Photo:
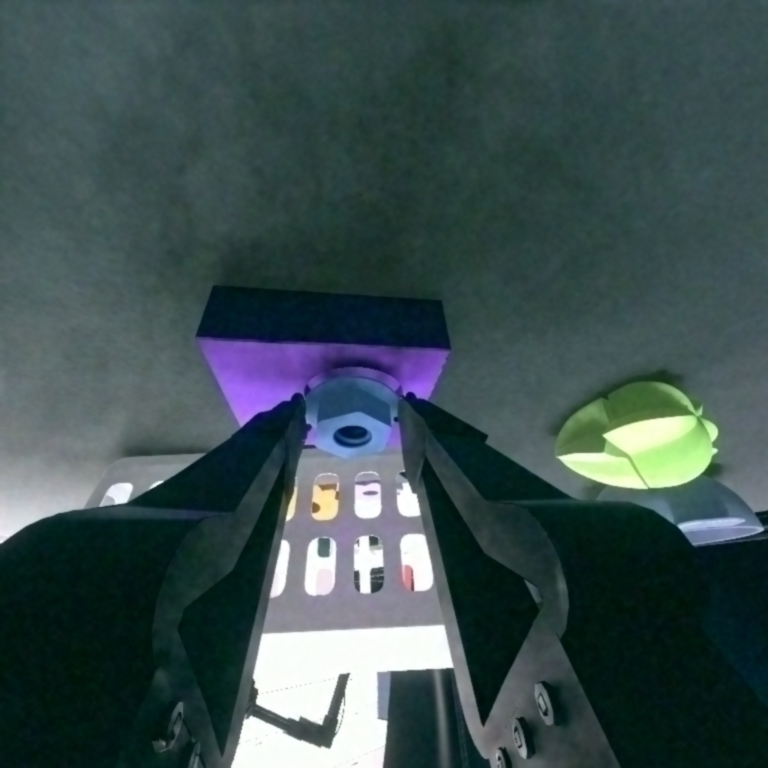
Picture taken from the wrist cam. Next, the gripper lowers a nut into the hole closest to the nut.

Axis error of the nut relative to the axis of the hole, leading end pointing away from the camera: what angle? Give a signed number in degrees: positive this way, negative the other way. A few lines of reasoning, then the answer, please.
If it were straight, the nut would be seen about 61° from end-on
It's seen about 51° from end-on
Its tail end leans 61 - 51 = 10° toward the camera, so its leading end points away from the camera
So: 10
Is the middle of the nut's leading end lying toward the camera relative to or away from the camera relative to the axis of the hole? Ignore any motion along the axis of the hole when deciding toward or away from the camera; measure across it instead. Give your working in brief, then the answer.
Leading end at [352, 408], hole at [354, 396]
Gap along the axis ≈ 10.5 mm
Pushed straight in, it lands at [352, 383]
Its miss has a component of 12.5 px toward the camera
Scale that way ≈ 1.4 px/mm
Offset = 12.5 / 1.4 = 8.9 mm
So: Toward
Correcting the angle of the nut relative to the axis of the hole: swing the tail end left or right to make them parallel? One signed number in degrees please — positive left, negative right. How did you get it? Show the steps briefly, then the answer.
Leading end at [352, 408]
10 mm back along its center line: [352, 431]
If it were straight, that would be at [352, 433]
The difference has a component of 0.2 px right
At about 2.98 px/mm, that's 0.2 / 2.98 = 0.1 mm
Its tail end leans asin(0.1 / 10) = 1° that way, so its leading end points left
So: 1
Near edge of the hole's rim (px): [354, 367]
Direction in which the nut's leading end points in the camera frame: [-0.06, -0.72, 0.69]
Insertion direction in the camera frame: [-0.04, -0.83, 0.55]
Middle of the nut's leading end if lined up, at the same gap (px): [354, 419]
